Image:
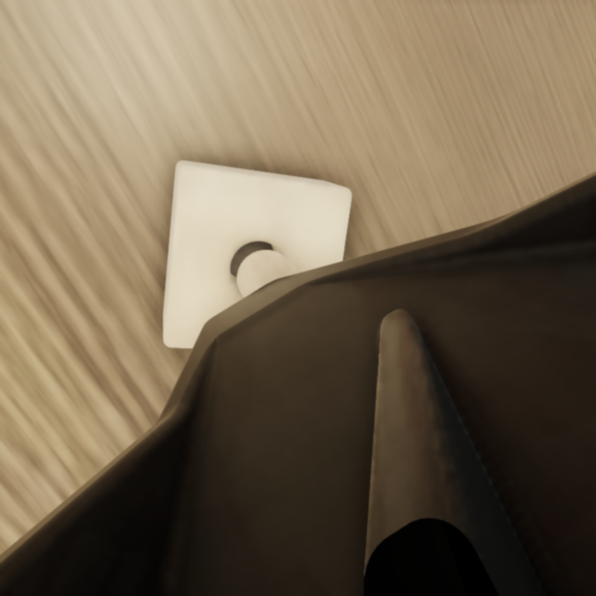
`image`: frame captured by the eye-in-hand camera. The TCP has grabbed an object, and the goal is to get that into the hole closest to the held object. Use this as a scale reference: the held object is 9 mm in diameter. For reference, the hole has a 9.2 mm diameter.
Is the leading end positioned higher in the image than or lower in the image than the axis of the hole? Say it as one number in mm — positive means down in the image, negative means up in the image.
0.1
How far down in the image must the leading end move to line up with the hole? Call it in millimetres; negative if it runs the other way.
-0.1
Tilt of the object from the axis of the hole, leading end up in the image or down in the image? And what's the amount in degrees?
Up, 5°
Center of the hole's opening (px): (258, 269)
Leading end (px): (264, 276)
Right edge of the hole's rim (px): (287, 268)
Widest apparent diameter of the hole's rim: 57 px
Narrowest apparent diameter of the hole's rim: 55 px
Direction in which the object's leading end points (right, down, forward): [-0.24, -0.32, 0.92]
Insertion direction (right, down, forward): [-0.20, -0.24, 0.95]
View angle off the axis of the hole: 14°
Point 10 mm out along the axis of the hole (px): (268, 283)
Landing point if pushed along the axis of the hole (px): (260, 270)
